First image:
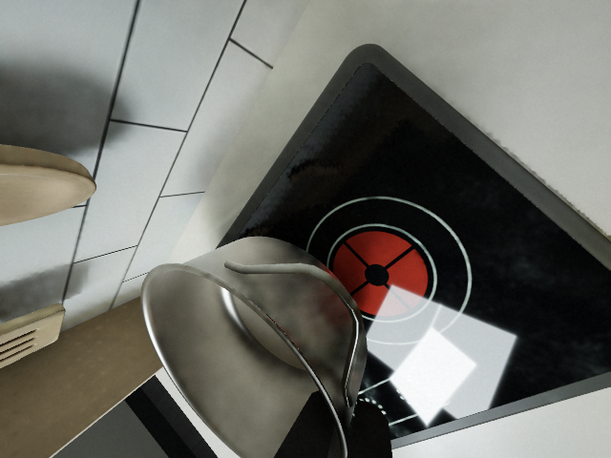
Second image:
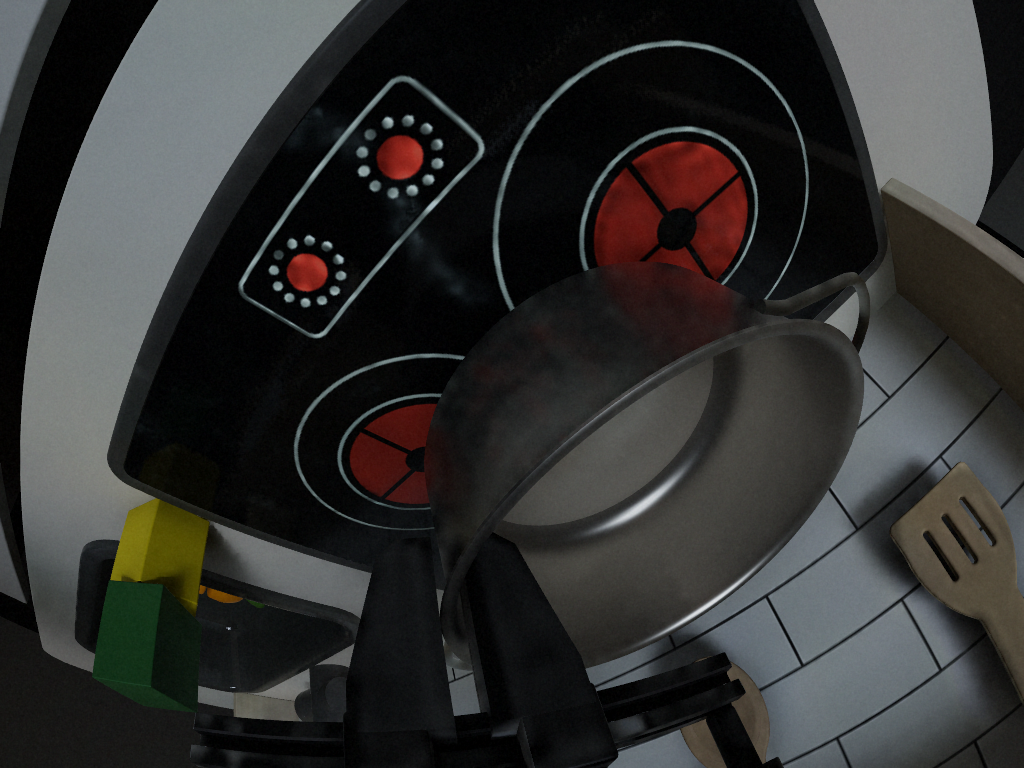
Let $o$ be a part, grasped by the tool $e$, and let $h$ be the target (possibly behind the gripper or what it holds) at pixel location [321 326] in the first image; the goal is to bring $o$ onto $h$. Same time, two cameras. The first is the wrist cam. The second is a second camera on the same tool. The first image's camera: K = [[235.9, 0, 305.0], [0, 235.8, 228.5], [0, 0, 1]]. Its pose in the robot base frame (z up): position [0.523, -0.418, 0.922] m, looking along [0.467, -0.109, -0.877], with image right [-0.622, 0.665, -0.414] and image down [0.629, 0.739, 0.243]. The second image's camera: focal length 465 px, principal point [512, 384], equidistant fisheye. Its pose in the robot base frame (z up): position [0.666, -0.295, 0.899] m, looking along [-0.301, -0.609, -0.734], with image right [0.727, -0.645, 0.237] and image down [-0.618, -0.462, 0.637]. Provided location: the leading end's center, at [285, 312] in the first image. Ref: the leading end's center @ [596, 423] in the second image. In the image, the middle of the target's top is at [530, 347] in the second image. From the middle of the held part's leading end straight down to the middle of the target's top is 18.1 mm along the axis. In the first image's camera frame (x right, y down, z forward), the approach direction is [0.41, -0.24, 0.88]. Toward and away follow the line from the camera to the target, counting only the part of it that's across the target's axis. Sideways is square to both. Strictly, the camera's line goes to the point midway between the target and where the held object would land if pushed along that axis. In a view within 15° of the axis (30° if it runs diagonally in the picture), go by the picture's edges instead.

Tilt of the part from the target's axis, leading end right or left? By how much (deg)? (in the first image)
Right, 1 deg
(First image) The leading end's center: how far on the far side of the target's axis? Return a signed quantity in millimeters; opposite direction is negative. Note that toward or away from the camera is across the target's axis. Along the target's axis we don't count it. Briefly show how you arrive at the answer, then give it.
The first image: leading end at [285, 312], target at [321, 326]
The second image: leading end at [596, 423], target at [530, 347]
Let g be the gap along the axis, d the offset away from the first image's camera, and s the offset to the right in the first image
s ≈ -24.6 mm
In the first image it looks 5.7 mm out along the axis: 0.67 g + 0.74 d + 0.08 s = 5.7
In the second image it looks 29.9 mm out along the axis: 0.64 g - 0.43 d - 0.64 s = 29.9
Solving: g = 18.1 mm, d = -6.0 mm
Answer: -6.0
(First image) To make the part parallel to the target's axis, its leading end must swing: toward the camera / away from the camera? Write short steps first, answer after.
If it were straight, the part would be seen about 45° from end-on
It's seen about 53° from end-on
Its rear end leans 53 - 45 = 8° away from the camera, so its leading end points toward the camera
Answer: Away
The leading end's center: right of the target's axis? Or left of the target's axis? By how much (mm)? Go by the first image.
Left, 24.6 mm
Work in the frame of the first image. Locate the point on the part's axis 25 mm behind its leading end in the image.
[259, 340]
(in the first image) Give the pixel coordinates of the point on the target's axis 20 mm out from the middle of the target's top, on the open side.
[310, 345]
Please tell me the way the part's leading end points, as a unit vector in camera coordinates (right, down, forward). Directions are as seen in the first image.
[0.49, -0.34, 0.80]
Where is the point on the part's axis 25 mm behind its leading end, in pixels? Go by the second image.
[637, 477]
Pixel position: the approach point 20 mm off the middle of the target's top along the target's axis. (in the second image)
[550, 389]
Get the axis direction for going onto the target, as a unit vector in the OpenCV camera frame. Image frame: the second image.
[-0.24, -0.64, 0.73]
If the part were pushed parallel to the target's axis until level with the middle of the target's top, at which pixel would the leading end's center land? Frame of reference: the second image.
[576, 386]
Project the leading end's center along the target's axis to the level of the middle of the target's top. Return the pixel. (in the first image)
[297, 298]
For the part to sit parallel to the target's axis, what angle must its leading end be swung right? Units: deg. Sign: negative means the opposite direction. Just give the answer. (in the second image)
8
